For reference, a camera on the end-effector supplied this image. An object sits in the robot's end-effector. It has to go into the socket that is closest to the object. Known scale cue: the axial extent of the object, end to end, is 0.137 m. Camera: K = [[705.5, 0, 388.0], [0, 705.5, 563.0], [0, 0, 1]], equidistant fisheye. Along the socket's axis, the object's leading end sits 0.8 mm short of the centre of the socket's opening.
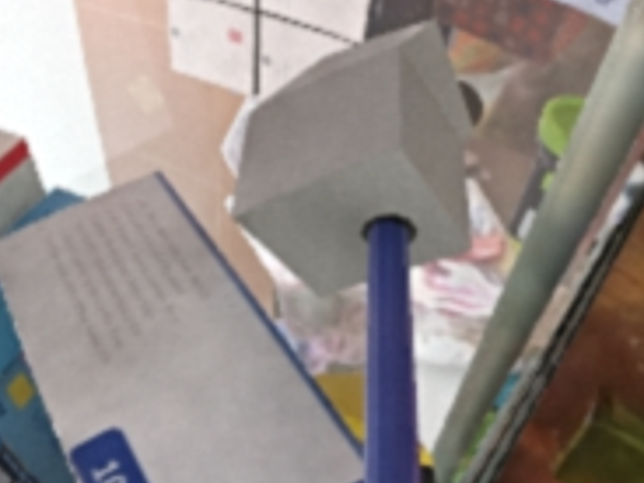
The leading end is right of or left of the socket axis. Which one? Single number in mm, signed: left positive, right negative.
0.2

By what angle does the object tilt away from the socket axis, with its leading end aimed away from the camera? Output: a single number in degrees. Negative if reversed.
6
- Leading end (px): (388, 234)
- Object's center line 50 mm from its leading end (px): (391, 447)
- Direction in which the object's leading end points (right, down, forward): [-0.01, -0.94, 0.35]
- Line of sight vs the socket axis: 48 degrees
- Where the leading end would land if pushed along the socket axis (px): (388, 231)
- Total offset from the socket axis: 0.4 mm
